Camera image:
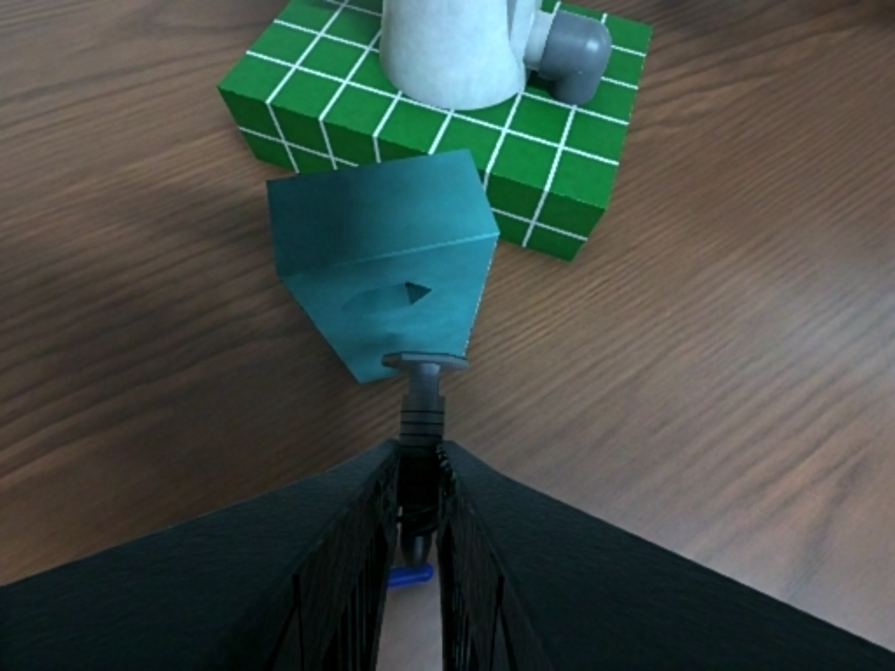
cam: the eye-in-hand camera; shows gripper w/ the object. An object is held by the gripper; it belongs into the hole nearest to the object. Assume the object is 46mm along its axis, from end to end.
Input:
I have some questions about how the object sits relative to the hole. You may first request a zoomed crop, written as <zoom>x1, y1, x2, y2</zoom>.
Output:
<zoom>180, 170, 620, 610</zoom>
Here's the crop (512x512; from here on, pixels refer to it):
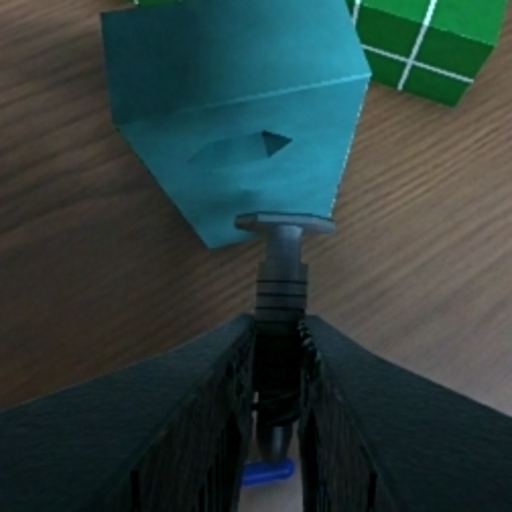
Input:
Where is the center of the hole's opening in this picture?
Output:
(240, 150)
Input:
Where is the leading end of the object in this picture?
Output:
(285, 217)
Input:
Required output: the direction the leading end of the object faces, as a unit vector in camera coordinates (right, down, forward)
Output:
[0.03, -0.96, 0.27]
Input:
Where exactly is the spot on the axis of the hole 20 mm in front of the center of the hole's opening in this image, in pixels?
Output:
(258, 234)
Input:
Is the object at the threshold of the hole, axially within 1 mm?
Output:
No
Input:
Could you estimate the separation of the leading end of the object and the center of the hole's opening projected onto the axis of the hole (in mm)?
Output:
17.6 mm
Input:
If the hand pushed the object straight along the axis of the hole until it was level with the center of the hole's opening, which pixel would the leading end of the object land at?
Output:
(267, 145)
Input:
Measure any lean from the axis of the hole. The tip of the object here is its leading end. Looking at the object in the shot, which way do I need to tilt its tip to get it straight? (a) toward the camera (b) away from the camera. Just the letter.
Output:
b
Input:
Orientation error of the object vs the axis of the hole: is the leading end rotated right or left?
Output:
Right
